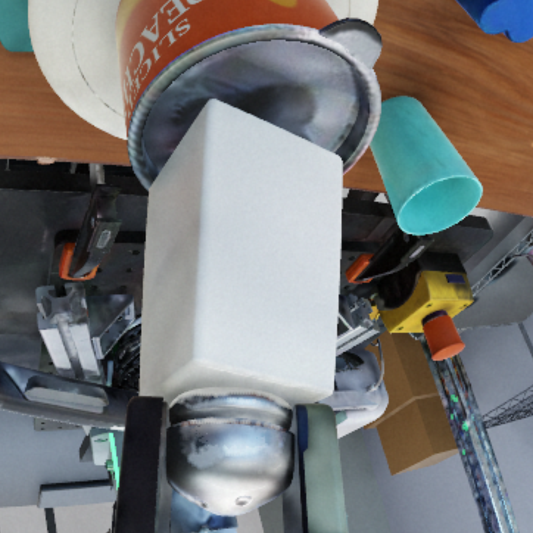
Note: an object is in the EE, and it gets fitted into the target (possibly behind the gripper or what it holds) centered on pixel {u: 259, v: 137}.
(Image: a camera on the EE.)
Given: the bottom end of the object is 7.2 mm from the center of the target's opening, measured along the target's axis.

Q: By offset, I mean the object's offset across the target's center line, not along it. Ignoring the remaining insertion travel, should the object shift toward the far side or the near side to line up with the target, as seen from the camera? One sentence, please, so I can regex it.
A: It should shift toward the near side.
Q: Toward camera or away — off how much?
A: 2.0 mm away from the camera.
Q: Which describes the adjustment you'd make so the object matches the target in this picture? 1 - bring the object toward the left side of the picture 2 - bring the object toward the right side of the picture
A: 2
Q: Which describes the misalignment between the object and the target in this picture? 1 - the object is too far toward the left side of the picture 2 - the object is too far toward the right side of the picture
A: 1
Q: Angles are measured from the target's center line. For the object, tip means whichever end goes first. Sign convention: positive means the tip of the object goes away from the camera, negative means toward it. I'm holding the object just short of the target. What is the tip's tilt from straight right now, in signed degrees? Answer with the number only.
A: 5
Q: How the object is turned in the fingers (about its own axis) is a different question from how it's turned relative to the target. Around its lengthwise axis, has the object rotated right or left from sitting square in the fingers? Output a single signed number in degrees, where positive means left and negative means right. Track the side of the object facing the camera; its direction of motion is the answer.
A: -25
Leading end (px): (242, 171)
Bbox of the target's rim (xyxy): [142, 41, 369, 210]
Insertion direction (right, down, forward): [-0.23, -0.85, 0.47]
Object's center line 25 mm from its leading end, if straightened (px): (267, 255)
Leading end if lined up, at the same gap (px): (266, 157)
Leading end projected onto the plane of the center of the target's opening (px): (236, 150)
